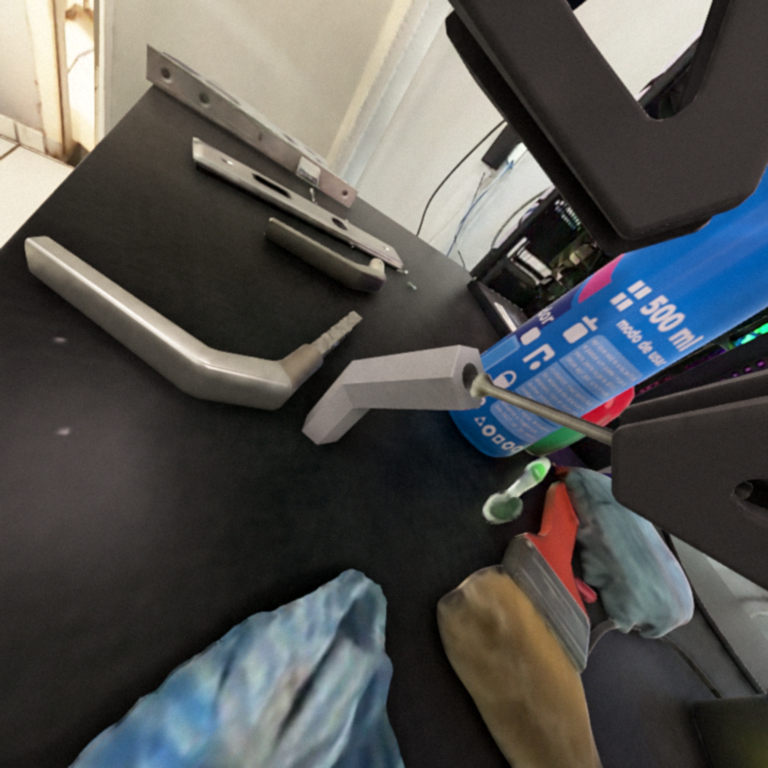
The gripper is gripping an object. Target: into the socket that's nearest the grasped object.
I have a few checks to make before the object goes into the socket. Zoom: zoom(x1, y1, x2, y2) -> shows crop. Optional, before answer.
zoom(430, 270, 600, 440)
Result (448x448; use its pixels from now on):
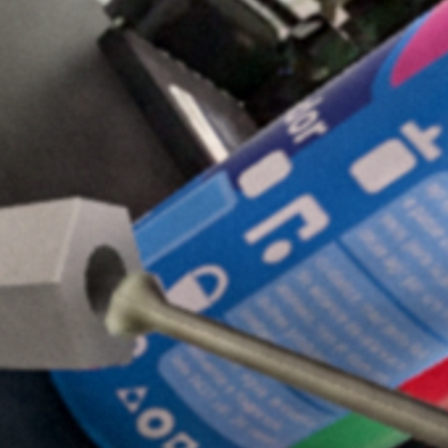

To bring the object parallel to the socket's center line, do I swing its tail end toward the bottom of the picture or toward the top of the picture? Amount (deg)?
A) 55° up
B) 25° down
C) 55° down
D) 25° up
D

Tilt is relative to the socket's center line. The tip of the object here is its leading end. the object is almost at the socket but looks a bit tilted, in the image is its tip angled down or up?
its tip is angled up.

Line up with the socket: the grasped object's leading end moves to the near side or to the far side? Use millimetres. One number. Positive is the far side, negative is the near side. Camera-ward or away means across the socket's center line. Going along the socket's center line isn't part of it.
+1.0

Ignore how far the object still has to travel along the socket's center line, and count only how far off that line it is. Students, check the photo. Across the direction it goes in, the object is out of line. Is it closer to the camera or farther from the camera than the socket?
Closer

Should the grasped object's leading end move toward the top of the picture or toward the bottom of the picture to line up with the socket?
Up

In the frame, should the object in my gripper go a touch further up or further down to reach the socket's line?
up

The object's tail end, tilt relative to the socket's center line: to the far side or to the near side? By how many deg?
Far side, 3°

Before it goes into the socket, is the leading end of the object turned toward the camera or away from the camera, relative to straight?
toward

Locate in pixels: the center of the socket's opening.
(107,284)

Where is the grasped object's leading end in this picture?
(126,301)

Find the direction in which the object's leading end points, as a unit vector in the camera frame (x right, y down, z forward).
[-0.71, -0.38, 0.59]

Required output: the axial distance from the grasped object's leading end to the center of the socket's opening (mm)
2.4 mm

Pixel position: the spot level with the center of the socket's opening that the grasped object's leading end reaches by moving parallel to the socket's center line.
(103,302)

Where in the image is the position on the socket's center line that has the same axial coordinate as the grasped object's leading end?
(129,282)
